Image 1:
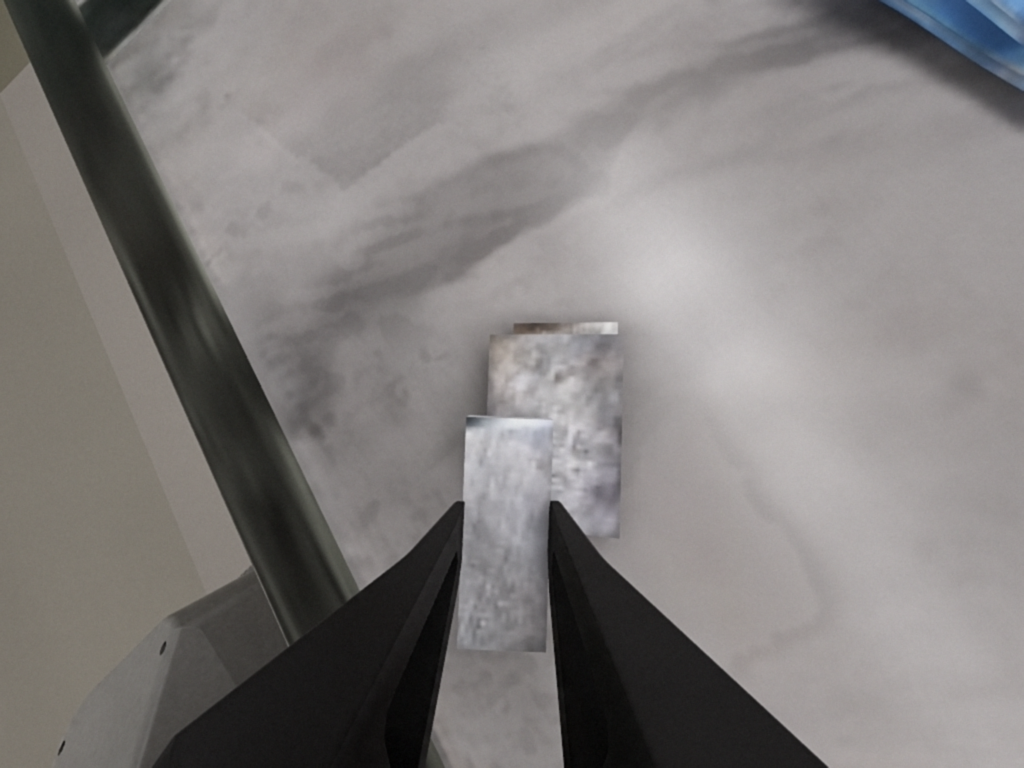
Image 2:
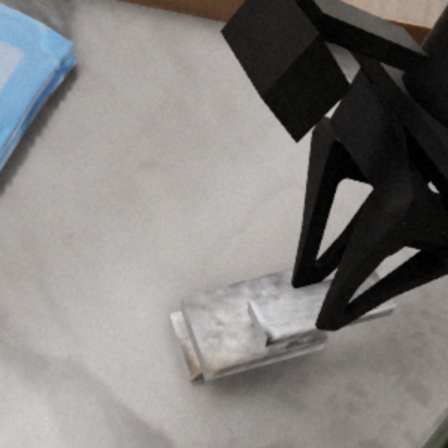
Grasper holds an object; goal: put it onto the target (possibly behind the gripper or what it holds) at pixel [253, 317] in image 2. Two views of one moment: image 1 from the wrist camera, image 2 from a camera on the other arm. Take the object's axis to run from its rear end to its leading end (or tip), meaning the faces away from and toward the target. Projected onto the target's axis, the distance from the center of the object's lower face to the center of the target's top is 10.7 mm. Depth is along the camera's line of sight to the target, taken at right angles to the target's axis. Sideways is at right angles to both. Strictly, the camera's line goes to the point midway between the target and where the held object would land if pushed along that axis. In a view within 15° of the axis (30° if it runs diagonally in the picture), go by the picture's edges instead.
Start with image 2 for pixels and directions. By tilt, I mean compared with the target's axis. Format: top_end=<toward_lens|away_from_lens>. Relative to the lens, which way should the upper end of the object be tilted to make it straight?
top_end=toward_lens
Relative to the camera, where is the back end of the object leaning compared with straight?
Away from the camera
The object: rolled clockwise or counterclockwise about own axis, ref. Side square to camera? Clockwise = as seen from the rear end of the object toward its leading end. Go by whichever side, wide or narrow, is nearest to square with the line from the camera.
counterclockwise
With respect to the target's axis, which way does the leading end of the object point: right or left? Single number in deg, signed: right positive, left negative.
6
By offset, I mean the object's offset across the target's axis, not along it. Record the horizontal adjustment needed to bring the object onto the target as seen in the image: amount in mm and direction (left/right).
33 mm left
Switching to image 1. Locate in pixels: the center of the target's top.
(551, 431)
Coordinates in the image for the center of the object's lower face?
(506, 523)
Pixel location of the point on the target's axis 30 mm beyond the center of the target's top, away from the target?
(544, 442)
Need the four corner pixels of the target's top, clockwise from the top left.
(489, 333), (625, 333), (620, 539), (482, 524)
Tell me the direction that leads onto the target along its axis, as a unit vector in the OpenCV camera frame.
[0.19, 0.04, 0.98]
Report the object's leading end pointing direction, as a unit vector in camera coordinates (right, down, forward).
[0.01, 0.03, 1.00]
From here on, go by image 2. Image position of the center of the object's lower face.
(318, 312)
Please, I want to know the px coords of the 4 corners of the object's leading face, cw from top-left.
(247, 311), (369, 279), (391, 314), (264, 348)
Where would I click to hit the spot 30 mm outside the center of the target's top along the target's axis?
(263, 284)
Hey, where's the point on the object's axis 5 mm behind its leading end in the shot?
(320, 306)
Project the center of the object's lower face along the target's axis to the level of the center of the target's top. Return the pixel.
(313, 323)
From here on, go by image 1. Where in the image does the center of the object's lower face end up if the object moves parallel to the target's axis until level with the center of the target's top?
(512, 512)
